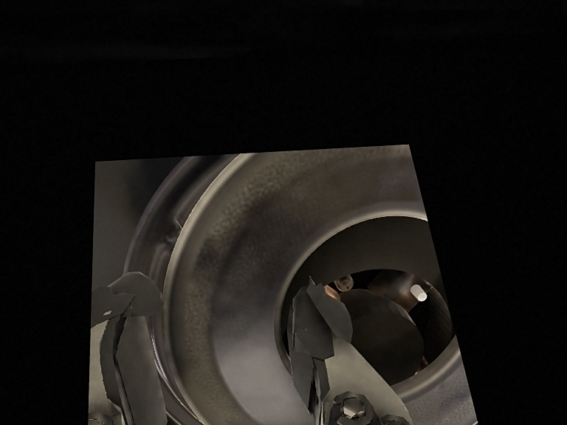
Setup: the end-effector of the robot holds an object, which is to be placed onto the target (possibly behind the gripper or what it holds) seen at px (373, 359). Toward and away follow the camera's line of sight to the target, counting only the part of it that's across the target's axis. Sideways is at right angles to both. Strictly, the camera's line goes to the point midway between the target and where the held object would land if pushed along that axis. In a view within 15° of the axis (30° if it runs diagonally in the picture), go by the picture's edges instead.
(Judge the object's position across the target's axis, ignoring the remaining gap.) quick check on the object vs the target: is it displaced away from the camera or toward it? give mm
toward the camera, 26.3 mm
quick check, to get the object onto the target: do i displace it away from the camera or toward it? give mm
away from the camera, 26.3 mm
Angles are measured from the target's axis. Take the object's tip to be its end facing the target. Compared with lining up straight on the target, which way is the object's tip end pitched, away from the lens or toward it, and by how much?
Away from the lens, 1.6°
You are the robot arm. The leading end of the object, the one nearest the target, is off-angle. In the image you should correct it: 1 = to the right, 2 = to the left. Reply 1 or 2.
1
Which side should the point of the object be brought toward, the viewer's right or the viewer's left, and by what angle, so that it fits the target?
The viewer's right, 1.6°
